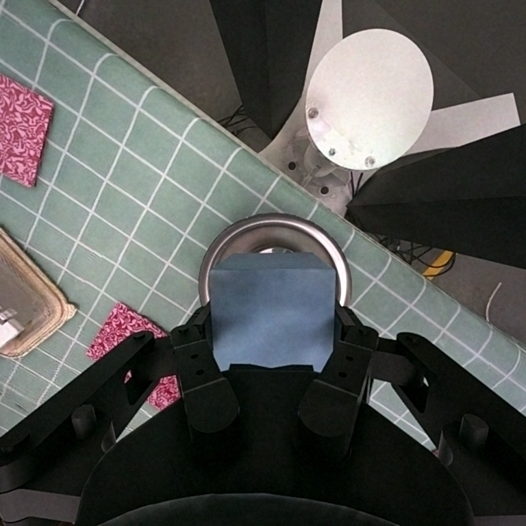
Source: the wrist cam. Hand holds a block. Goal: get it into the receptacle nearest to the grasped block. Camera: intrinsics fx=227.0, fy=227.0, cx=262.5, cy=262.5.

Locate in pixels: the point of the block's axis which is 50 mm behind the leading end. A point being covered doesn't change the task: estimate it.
(272, 318)
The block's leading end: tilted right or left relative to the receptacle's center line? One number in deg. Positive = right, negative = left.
-1
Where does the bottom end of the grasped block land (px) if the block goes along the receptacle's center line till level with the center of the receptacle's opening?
(273, 291)
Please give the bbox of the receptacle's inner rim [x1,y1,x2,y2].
[200, 215, 348, 356]
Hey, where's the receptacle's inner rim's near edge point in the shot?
(276, 214)
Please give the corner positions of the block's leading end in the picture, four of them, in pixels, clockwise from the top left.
(231, 253), (314, 251), (312, 332), (234, 332)
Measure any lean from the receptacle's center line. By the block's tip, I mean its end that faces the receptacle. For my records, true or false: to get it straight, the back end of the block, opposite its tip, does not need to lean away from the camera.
False
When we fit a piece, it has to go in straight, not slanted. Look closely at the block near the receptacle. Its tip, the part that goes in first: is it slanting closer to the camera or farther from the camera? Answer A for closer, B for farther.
B
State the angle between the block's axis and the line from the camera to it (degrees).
18°
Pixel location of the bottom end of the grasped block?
(273, 293)
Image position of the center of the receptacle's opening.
(273, 291)
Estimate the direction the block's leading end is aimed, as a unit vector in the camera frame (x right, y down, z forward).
[0.05, -0.18, 0.98]
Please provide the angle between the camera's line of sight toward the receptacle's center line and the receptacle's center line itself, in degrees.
20°
